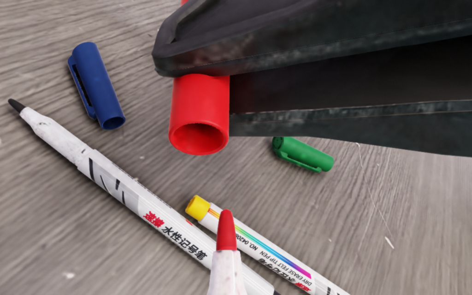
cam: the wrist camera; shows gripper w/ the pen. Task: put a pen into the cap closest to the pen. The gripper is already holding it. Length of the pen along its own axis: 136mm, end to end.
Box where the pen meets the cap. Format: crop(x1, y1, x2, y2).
crop(110, 65, 340, 295)
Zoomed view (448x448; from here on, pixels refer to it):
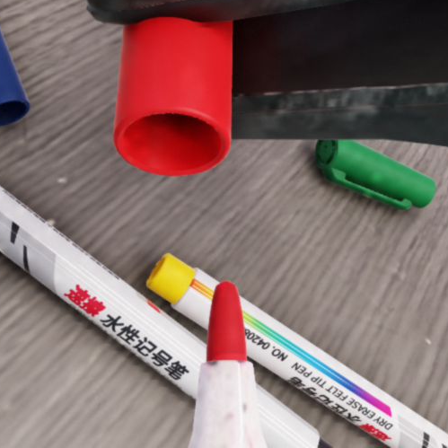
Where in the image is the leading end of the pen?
[225, 281]
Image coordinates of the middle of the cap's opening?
[171, 146]
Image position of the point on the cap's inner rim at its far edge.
[172, 173]
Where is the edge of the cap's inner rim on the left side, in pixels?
[121, 144]
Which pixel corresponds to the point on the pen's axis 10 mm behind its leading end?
[226, 400]
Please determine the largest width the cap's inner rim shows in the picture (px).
99
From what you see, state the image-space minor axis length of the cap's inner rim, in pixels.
57
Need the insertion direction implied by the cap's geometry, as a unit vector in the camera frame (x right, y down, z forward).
[-0.02, -0.83, 0.56]
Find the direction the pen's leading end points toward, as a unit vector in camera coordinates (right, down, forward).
[-0.02, -0.92, 0.40]
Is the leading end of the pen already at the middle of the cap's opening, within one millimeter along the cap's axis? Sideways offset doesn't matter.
no
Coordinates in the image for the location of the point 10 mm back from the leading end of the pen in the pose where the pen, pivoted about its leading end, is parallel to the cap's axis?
[225, 396]
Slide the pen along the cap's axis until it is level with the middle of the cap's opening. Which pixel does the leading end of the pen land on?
[225, 177]
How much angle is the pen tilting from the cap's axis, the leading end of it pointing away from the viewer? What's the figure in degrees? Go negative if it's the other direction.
-11
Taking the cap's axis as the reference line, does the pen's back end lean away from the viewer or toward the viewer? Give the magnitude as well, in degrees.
11° away
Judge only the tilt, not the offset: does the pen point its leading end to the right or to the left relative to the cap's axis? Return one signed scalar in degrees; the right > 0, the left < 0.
-1
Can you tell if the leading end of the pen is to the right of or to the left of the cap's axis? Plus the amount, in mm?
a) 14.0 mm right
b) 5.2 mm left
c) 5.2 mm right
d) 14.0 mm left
c
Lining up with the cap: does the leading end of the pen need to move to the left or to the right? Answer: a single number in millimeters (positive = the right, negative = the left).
-5.2
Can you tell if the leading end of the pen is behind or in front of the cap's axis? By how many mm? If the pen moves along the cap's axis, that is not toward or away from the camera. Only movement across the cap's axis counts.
5.1 mm behind
